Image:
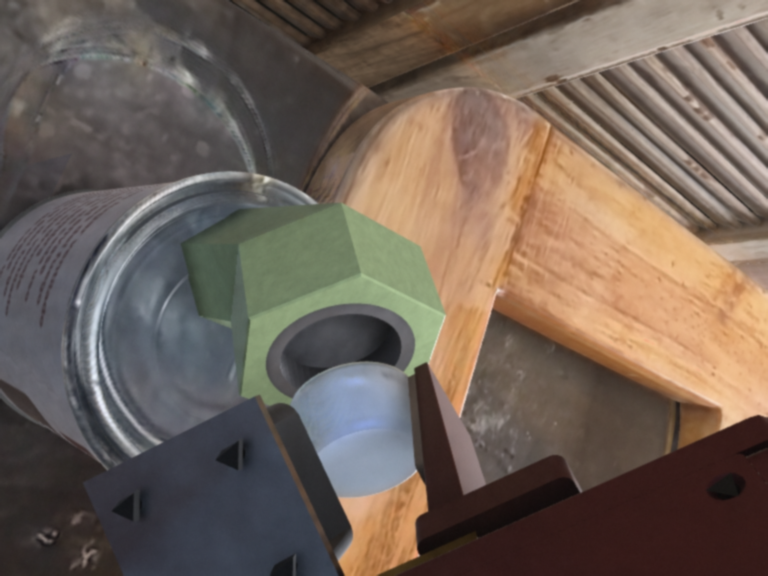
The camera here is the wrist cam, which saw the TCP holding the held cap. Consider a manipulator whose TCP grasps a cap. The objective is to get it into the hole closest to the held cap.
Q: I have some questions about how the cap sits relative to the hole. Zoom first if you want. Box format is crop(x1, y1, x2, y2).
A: crop(210, 260, 490, 540)
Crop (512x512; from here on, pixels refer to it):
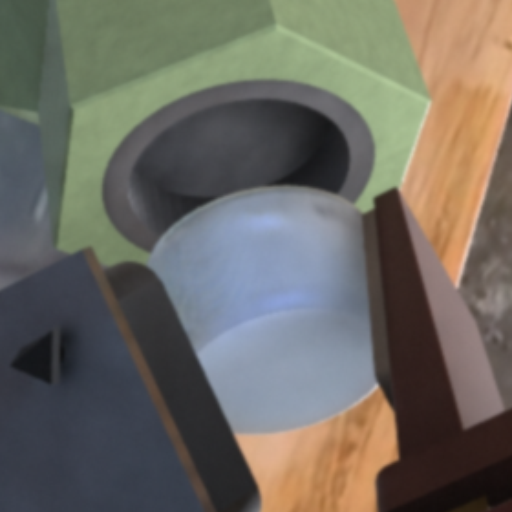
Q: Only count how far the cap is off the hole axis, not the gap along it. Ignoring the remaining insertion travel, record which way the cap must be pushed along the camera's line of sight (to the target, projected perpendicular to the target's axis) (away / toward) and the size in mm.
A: Away, 5.4 mm
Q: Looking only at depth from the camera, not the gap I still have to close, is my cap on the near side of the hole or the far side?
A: It's on the near side.
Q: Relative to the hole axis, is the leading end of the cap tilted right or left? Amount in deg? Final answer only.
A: 0°
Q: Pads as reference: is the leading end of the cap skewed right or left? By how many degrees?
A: 1° right
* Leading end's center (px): [260, 264]
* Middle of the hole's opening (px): [240, 177]
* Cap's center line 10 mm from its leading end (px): [275, 325]
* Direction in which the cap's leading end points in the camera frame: [-0.21, -0.68, 0.70]
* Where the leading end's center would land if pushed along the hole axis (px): [235, 153]
